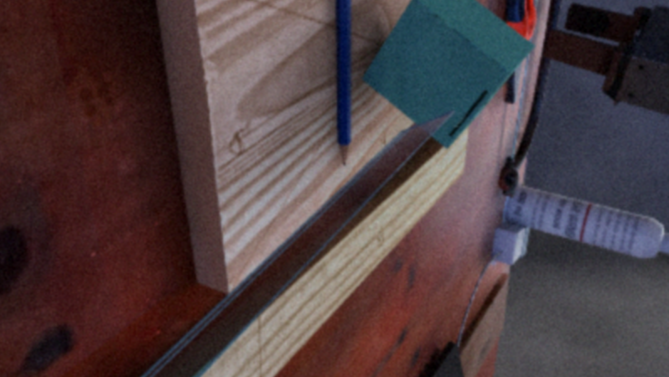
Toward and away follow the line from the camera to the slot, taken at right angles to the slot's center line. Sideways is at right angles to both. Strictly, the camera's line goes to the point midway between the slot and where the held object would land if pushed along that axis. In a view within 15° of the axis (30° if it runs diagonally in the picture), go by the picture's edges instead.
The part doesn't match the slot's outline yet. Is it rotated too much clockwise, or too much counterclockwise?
It's rotated too much clockwise.
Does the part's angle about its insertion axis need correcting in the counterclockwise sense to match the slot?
Yes.
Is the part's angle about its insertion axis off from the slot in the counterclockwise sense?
No.
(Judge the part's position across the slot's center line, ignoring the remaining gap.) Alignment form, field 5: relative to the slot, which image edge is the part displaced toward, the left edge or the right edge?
Left edge
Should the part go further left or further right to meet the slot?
right
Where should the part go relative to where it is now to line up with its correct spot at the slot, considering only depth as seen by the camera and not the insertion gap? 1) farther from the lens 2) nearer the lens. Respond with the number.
2
